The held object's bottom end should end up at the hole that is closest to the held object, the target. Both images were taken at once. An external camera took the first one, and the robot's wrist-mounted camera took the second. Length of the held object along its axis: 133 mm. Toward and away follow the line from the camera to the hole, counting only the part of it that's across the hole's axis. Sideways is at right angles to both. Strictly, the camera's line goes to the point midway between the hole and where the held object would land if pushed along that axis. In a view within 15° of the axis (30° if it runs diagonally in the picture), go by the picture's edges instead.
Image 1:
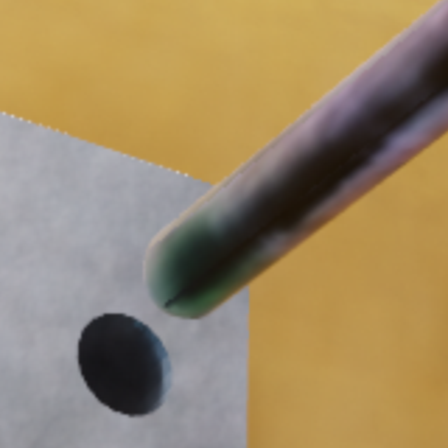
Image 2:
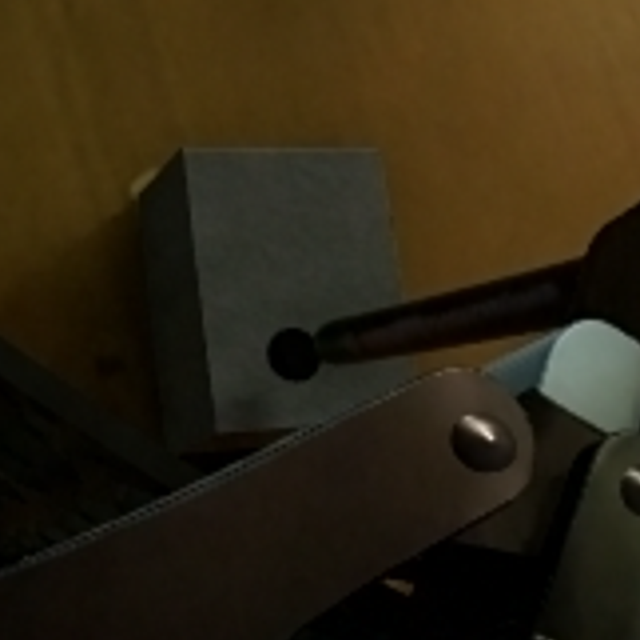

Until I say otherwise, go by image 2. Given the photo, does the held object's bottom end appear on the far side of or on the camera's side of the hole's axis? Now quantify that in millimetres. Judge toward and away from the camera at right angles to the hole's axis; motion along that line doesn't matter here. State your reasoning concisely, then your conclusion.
Image 2: leading end at [332, 343], hole at [294, 355]
Image 1: leading end at [171, 284], hole at [125, 363]
Let g be the gap along the axis, d the offset away from image 2's camera, and s the offset downward in image 2
s ≈ 1.4 mm
In image 2 it looks 7.2 mm out along the axis: 0.41 g + 0.91 d - 0.01 s = 7.2
In image 1 it looks 8.4 mm out along the axis: 0.62 g + 0.43 d + 0.65 s = 8.4
Solving: g = 9.6 mm, d = 3.6 mm
Answer: Far side, 3.6 mm
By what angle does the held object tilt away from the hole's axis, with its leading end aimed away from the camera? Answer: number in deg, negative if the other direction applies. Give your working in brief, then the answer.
If it were straight, the held object would be seen about 26° from end-on
It's seen about 24° from end-on
Its back end leans 26 - 24 = 2° towards the camera, so its leading end points away from the camera
Answer: 2
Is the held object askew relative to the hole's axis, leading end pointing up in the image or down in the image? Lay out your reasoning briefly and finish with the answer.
Leading end at [332, 343]
50 mm back along its center line: [467, 316]
If it were straight, that would be at [460, 278]
The difference has a component of 37.7 px down in the image
At about 6.58 px/mm, that's 37.7 / 6.58 = 5.7 mm
Its back end leans asin(5.7 / 50) = 7° that way, so its leading end points up in the image
Answer: Up
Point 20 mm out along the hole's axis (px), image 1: [220, 266]
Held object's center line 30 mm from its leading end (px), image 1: [361, 133]
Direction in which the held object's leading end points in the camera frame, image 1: [-0.54, 0.58, 0.61]
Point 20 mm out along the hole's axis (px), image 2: [335, 333]
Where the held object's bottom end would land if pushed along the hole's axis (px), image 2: [312, 353]
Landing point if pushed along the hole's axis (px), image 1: [126, 330]
